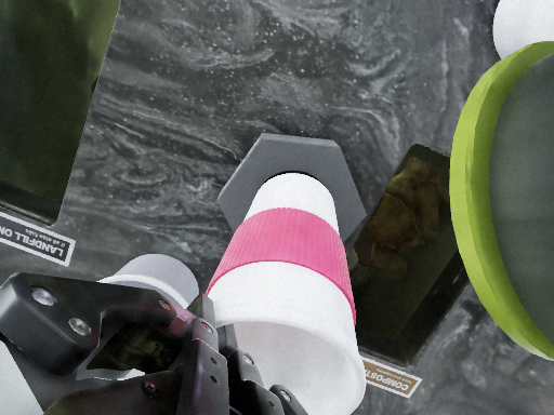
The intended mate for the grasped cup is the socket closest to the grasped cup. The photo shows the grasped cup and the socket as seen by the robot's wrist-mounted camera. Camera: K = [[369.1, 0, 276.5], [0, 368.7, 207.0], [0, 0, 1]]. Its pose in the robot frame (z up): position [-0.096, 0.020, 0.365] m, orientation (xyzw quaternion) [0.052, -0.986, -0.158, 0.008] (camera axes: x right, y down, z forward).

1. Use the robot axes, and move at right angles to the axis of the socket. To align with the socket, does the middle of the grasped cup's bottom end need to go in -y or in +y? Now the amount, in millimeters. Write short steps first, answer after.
Move right ≈ -1.4 mm, along [-0.97, -0.24, 0.00]
Move away from the camera ≈ 9.2 mm, along [-0.24, 0.97, 0.00]
y: -1.4 × -0.24 + 9.2 × 0.97 = 9.3 mm
=> +y, 9.3 mm

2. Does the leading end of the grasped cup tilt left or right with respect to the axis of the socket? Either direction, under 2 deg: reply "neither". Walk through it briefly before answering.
Leading end at [294, 208]
50 mm back along its center line: [288, 244]
If it were straight, that would be at [297, 230]
The difference has a component of 10.0 px left
At about 1.39 px/mm, that's 10.0 / 1.39 = 7.2 mm
Its back end leans asin(7.2 / 50) = 8° that way, so its leading end points right
=> right

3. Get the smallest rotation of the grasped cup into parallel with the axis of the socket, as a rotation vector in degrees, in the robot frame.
[14, -5, 0]

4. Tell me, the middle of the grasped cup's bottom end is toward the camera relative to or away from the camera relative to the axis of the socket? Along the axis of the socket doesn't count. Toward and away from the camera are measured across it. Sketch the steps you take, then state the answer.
Leading end at [294, 208], socket at [292, 208]
Gap along the axis ≈ 29.1 mm
Pushed straight in, it lands at [292, 198]
Its miss has a component of 9.5 px toward the camera
Scale that way ≈ 1.03 px/mm
Offset = 9.5 / 1.03 = 9.2 mm
=> toward

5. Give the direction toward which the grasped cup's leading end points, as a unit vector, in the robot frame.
[-0.09, -0.23, -0.97]

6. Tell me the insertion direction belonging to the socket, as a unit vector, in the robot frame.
[0.00, 0.00, -1.00]

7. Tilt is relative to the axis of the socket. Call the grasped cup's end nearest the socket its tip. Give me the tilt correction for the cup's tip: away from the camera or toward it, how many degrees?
Away from the camera, 12°

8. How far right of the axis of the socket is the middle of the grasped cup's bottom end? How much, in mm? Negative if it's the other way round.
1.4
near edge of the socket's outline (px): [287, 170]
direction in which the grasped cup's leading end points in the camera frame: [0.11, -0.52, 0.85]
